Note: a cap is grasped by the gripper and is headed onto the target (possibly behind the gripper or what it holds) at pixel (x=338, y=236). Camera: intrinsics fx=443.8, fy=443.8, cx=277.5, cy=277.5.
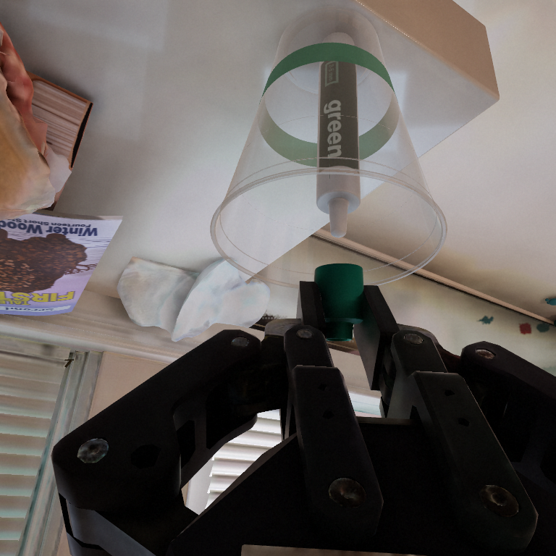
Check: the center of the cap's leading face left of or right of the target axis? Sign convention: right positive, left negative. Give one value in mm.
0.1
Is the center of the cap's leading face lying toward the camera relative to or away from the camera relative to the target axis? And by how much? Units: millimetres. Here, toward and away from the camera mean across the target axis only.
1.9 mm away
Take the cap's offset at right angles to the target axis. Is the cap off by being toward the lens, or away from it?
Away from the lens, 1.9 mm.
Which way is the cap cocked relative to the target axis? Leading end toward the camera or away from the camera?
Toward
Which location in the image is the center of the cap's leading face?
(338, 268)
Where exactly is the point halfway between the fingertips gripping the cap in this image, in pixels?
(335, 306)
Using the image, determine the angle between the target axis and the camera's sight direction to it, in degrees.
59
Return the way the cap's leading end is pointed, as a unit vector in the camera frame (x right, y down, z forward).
[0.04, -0.97, 0.24]
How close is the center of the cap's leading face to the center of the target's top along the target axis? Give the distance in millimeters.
13.0 mm
